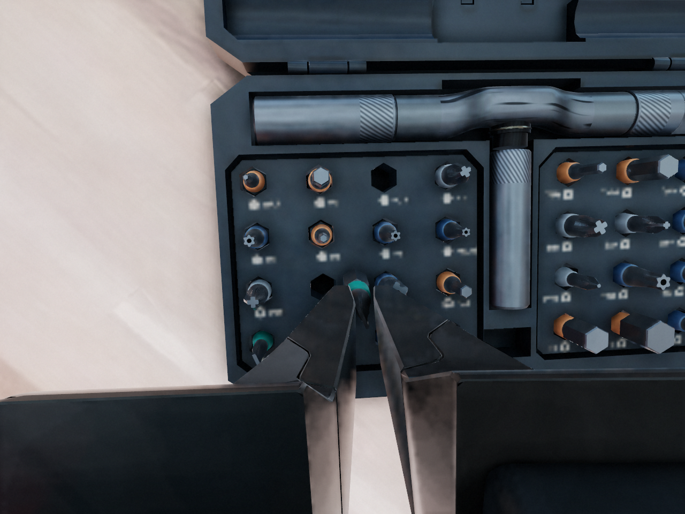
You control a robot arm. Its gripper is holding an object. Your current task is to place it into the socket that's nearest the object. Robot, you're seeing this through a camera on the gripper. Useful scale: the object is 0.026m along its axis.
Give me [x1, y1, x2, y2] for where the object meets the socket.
[280, 220, 410, 350]
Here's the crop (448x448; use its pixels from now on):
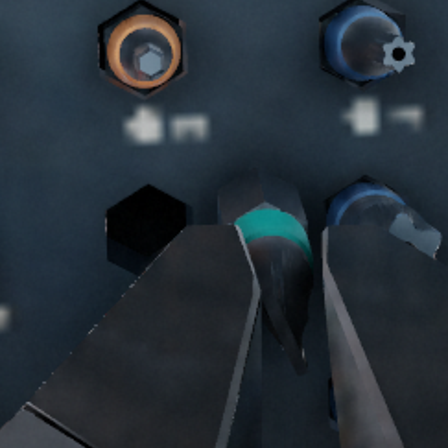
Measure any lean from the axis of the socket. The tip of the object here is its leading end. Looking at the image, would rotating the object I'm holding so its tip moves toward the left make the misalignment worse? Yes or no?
No
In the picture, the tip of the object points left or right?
right
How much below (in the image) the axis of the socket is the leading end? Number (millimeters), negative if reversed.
-2.3
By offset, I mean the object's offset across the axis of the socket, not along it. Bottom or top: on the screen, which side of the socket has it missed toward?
top
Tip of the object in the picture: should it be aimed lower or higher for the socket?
lower
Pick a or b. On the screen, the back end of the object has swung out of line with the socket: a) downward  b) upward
a
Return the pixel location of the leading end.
(256,207)
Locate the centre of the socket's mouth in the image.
(149,233)
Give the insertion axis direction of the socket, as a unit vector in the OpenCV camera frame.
[-0.08, -0.10, 0.99]
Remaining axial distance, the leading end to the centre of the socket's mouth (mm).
Unclear when looking along the axis: probably 0 to 13 mm. A side view would settle it.
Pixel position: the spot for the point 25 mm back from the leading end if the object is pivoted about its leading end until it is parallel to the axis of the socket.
(296,268)
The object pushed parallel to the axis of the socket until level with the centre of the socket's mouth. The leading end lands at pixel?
(254,204)
